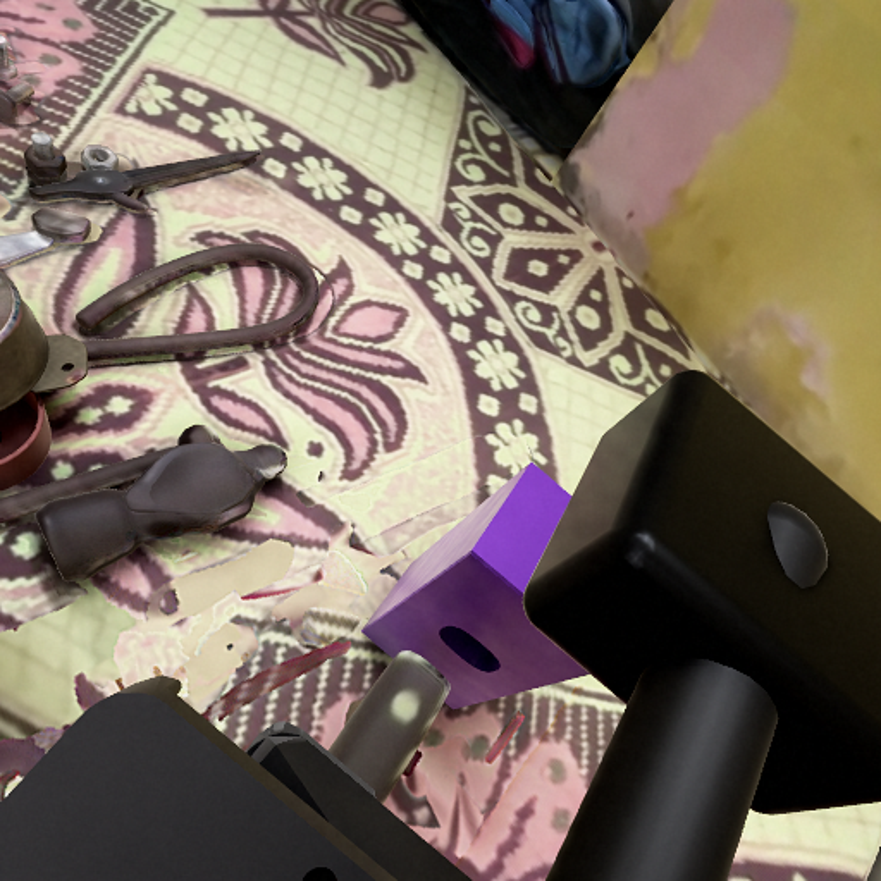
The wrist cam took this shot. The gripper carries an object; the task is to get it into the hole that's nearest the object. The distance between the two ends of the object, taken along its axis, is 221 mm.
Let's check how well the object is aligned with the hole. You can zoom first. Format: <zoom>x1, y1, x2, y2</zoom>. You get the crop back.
<zoom>330, 570, 540, 780</zoom>
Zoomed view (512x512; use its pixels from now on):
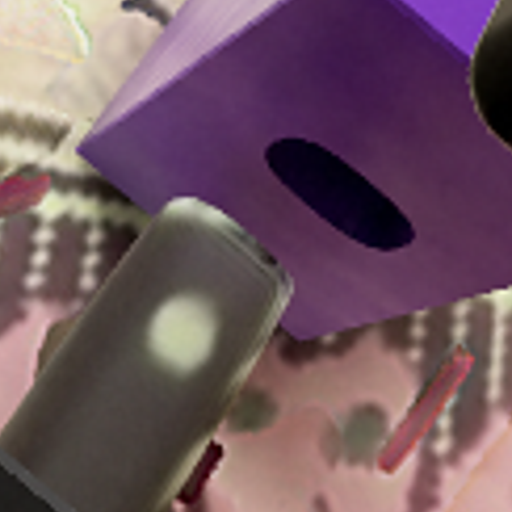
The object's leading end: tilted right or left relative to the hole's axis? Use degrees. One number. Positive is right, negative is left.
0
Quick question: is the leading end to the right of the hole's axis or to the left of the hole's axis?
left
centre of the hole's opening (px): [338, 194]
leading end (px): [231, 242]
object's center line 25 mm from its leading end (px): [110, 429]
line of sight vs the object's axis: 71°
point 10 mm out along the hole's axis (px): [297, 263]
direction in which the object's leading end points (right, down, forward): [0.53, -0.62, 0.58]
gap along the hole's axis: 11.4 mm
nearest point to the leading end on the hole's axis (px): [291, 272]
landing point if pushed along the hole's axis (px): [279, 166]
